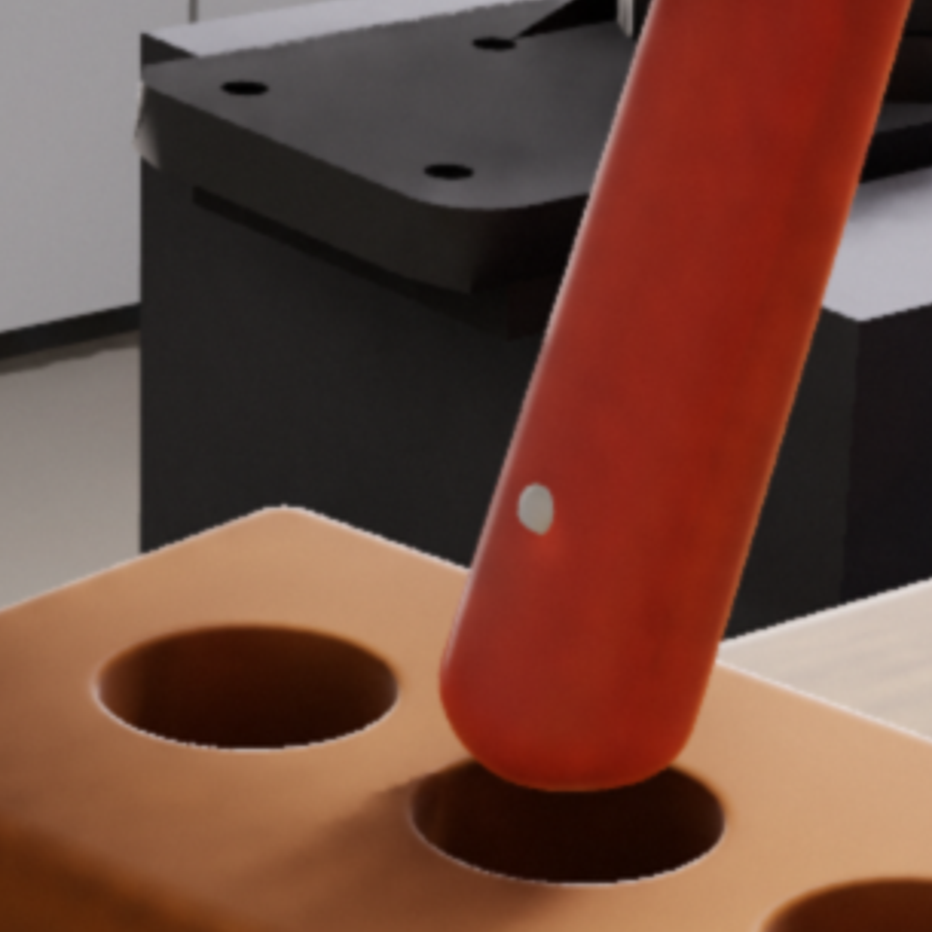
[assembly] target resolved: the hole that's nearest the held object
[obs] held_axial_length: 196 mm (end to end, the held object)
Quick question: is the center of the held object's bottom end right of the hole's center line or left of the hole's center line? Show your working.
Bottom at (543, 773), hole at (568, 812)
Gap along the axis ≈ 1.9 mm
Pushed straight in, it lands at (541, 800)
Its miss has a component of 27.3 px left
Scale that way ≈ 15.63 px/mm
Offset = 27.3 / 15.63 = 1.7 mm
Answer: Left
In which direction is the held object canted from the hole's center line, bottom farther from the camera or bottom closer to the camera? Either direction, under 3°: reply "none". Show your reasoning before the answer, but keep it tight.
If it were straight, the held object would be seen about 65° from end-on
It's seen about 69° from end-on
Its top leans 69 - 65 = 4° farther from the camera, so its bottom points closer to the camera
Answer: Closer
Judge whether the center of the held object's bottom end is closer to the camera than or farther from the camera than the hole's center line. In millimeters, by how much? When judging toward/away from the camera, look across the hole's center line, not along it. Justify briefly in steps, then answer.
Bottom at (543, 773), hole at (568, 812)
Gap along the axis ≈ 1.9 mm
Pushed straight in, it lands at (541, 800)
Its miss has a component of 11.3 px farther from the camera
Scale that way ≈ 6.71 px/mm
Offset = 11.3 / 6.71 = 1.7 mm
Answer: 1.7 mm farther
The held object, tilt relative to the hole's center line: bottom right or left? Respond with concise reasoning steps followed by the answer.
Bottom at (543, 773)
30 mm back along its center line: (649, 335)
If it were straight, that would be at (561, 332)
The difference has a component of 88.8 px right
At about 16.2 px/mm, that's 88.8 / 16.2 = 5.5 mm
Its top leans asin(5.5 / 30) = 11° that way, so its bottom points left
Answer: Left
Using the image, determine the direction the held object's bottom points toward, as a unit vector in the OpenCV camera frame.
[-0.25, 0.92, 0.29]
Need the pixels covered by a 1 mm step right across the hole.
15.7
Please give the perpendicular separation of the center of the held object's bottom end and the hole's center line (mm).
2.4
